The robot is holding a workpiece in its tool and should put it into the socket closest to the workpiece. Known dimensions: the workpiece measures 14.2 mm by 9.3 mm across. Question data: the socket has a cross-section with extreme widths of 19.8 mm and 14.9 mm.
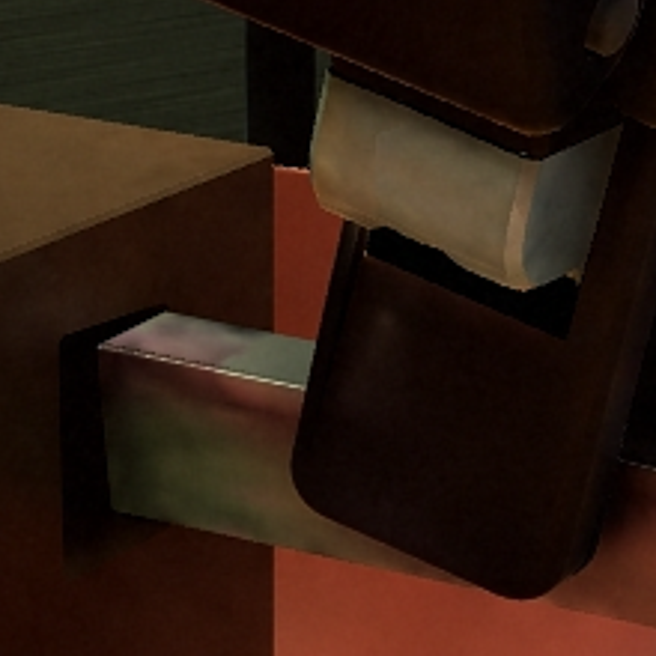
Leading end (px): (135, 406)
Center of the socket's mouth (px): (117, 435)
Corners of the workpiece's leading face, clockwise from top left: (92, 345), (163, 300), (174, 464), (106, 512)
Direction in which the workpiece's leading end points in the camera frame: [-0.93, -0.19, 0.32]
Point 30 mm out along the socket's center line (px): (464, 504)
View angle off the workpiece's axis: 58.0°
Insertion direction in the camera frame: [-0.93, -0.17, 0.31]
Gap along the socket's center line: 1.9 mm
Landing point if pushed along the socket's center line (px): (113, 402)
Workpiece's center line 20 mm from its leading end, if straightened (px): (365, 450)
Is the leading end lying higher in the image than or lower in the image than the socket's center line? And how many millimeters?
2.5 mm higher
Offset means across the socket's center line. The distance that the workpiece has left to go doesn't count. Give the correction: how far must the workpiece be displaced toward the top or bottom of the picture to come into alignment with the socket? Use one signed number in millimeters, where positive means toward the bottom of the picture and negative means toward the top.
+2.5 mm
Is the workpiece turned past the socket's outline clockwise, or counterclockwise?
counterclockwise
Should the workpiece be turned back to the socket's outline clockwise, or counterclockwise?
clockwise
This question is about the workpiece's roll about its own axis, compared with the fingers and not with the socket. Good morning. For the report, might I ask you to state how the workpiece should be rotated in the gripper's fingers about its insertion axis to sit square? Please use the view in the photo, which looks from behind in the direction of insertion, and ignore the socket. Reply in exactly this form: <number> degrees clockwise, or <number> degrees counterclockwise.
4.9 degrees clockwise
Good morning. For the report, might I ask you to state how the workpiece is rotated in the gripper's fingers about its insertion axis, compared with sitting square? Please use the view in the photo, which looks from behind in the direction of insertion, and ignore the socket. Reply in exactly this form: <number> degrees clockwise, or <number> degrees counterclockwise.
4.9 degrees counterclockwise
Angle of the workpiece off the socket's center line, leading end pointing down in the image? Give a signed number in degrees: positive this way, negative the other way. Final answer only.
-1.1
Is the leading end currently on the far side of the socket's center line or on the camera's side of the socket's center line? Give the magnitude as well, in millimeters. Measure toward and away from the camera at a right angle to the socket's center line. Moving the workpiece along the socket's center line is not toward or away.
1.5 mm to the camera's side
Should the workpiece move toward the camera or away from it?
away
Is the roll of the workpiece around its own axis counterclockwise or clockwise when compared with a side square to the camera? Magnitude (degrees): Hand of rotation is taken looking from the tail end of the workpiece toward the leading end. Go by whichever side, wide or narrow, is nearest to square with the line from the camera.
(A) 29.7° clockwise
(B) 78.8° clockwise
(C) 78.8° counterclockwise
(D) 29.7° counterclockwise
D
